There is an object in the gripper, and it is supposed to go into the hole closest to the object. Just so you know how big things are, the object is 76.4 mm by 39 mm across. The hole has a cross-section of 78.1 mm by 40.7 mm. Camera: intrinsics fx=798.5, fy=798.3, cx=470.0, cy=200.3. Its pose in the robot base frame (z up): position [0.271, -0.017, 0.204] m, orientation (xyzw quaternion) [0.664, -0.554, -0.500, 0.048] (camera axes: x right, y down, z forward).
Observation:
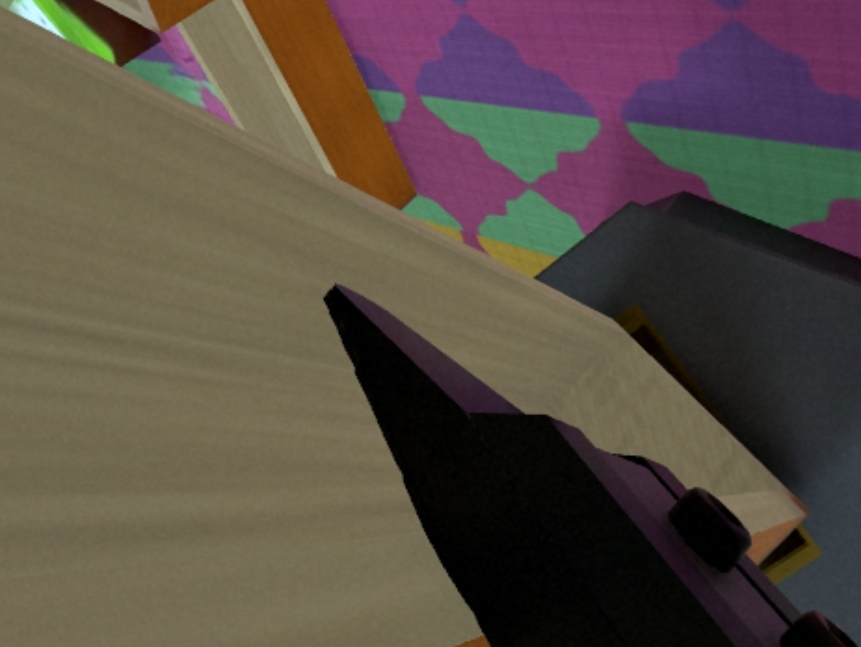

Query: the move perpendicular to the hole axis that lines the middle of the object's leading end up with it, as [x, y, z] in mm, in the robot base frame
[-0.8, -0.9, 1.2]
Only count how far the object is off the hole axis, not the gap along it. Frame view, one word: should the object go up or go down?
down
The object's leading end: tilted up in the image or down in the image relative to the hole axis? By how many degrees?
3 degrees down
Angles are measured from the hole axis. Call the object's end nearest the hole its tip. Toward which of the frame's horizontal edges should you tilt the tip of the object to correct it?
Toward the top edge
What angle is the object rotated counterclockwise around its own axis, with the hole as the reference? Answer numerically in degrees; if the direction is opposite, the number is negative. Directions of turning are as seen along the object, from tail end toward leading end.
+10
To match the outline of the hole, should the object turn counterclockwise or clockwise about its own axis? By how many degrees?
10 degrees clockwise
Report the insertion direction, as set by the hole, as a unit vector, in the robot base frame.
[-0.84, 0.00, -0.54]
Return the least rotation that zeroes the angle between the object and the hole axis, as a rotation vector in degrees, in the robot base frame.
[2, -1, -3]
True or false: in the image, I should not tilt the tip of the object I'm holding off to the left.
False
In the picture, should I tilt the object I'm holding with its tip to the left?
Yes
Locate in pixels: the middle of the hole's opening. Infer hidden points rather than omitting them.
(661, 460)
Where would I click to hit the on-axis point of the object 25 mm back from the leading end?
(633, 453)
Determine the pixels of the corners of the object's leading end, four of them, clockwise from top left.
(614, 319), (810, 510), (710, 612), (532, 408)
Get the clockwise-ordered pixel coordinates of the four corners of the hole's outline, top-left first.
(538, 389), (638, 314), (809, 545), (688, 624)
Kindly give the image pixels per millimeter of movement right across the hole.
3.4
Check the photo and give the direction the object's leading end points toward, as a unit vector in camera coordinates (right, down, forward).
[0.47, 0.29, 0.84]
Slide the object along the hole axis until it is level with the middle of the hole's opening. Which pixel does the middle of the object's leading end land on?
(661, 454)
